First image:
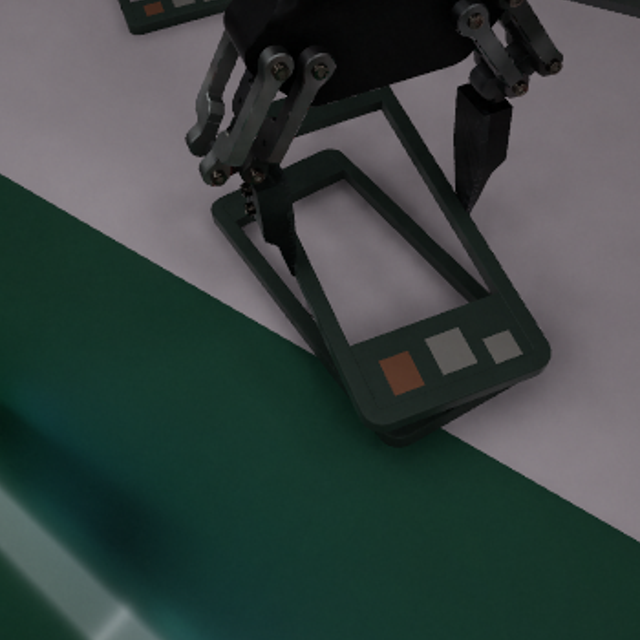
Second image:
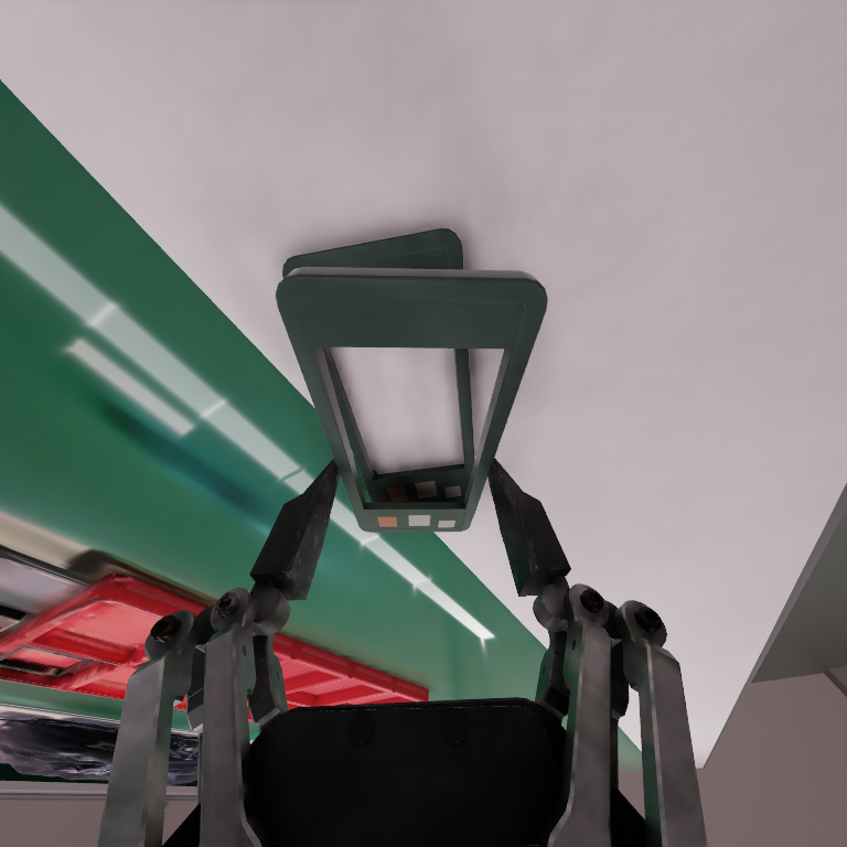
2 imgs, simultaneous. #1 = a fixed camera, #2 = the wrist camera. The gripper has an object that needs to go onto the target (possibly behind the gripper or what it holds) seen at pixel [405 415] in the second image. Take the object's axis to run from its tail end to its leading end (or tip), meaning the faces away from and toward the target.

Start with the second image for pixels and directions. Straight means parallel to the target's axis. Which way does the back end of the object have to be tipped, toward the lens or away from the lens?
Toward the lens

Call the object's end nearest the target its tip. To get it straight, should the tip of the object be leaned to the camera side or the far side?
Lean it 12° to the far side.

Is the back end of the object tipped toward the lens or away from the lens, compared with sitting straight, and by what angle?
Away from the lens, 12°

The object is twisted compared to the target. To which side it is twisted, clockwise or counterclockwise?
Clockwise

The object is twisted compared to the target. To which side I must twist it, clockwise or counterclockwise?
Counterclockwise

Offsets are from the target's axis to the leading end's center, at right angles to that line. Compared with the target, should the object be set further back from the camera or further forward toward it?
Further forward

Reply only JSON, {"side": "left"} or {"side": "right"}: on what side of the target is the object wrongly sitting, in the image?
{"side": "right"}

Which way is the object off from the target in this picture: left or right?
right

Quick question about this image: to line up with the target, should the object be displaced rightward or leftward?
It should be displaced leftward.
